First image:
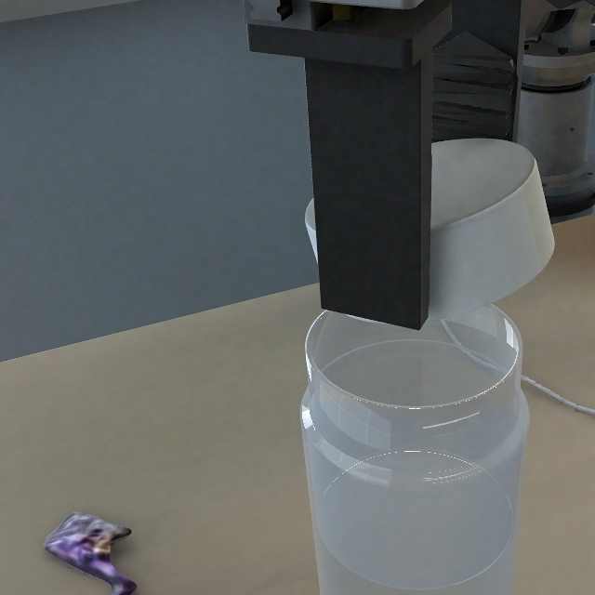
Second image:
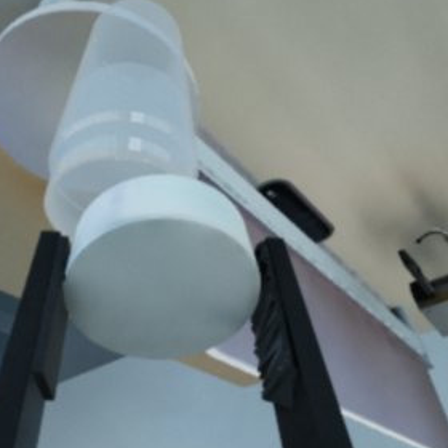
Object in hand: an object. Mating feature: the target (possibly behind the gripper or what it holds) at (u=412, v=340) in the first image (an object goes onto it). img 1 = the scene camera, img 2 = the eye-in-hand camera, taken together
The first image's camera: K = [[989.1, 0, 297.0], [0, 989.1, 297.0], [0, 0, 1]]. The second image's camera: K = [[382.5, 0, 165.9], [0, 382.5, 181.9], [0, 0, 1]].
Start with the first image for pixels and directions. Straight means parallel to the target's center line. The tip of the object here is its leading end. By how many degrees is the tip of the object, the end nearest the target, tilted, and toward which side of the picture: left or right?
14° to the right

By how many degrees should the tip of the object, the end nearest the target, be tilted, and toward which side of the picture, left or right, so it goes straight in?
14° to the left

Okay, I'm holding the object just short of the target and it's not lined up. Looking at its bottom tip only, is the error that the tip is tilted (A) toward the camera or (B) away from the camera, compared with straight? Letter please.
A

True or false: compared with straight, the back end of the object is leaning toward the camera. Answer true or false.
false

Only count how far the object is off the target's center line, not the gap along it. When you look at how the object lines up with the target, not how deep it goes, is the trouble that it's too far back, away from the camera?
Yes

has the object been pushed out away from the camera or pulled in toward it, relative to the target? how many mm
pushed out away from the camera, 15.9 mm

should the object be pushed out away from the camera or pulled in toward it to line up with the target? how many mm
pulled in toward the camera, 15.9 mm

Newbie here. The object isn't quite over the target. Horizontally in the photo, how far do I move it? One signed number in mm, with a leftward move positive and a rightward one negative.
+7.2 mm

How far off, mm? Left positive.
-7.2 mm
